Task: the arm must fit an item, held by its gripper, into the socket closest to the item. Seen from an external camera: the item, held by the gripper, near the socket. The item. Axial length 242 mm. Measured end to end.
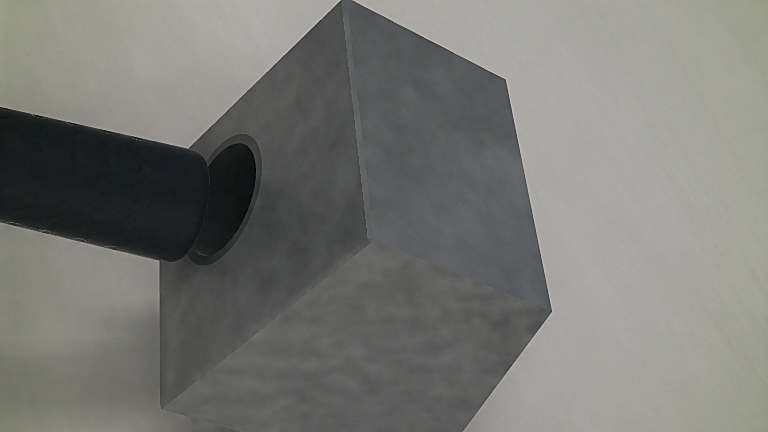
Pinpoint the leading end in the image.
(189, 208)
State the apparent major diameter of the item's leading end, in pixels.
113 px
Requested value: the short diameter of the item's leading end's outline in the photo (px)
39 px
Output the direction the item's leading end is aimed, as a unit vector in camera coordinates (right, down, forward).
[0.86, 0.21, 0.46]
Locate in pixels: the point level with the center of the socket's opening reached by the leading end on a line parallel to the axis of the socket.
(211, 216)
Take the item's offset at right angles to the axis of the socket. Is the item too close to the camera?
No.
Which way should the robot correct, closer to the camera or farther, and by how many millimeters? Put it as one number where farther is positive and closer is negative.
-1.3 mm
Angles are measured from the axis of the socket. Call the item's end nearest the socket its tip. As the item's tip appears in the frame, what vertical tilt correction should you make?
Tip tilted down
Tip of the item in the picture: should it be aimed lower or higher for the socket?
lower
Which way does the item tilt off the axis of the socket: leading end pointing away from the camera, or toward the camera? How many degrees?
Toward, 6°
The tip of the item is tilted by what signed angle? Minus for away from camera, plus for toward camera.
+6°
